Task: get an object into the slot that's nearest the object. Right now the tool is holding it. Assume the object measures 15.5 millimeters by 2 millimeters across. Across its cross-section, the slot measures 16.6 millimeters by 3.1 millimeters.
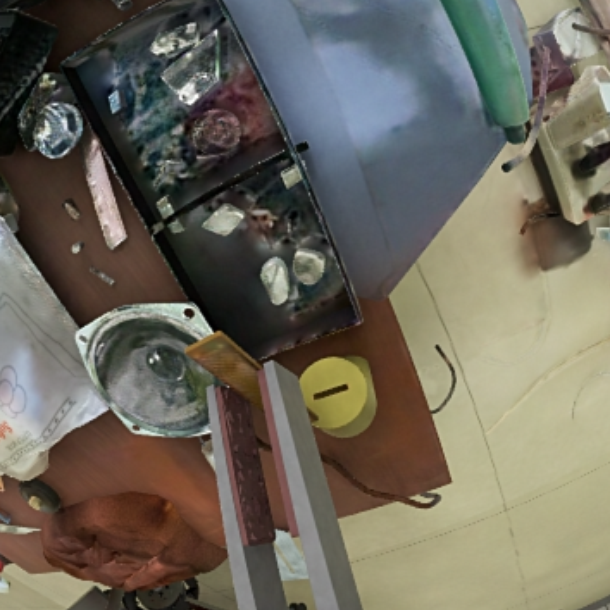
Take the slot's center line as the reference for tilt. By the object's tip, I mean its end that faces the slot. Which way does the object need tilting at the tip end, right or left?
Left
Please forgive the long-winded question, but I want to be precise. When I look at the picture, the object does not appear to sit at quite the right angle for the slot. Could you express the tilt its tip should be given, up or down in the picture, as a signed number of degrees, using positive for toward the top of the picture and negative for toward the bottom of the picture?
+10°
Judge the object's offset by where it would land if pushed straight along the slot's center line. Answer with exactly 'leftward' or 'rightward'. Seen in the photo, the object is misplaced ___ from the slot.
leftward
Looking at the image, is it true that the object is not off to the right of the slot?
Yes
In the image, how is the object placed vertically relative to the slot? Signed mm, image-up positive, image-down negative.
-14.9 mm
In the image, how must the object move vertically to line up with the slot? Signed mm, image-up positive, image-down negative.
+14.9 mm
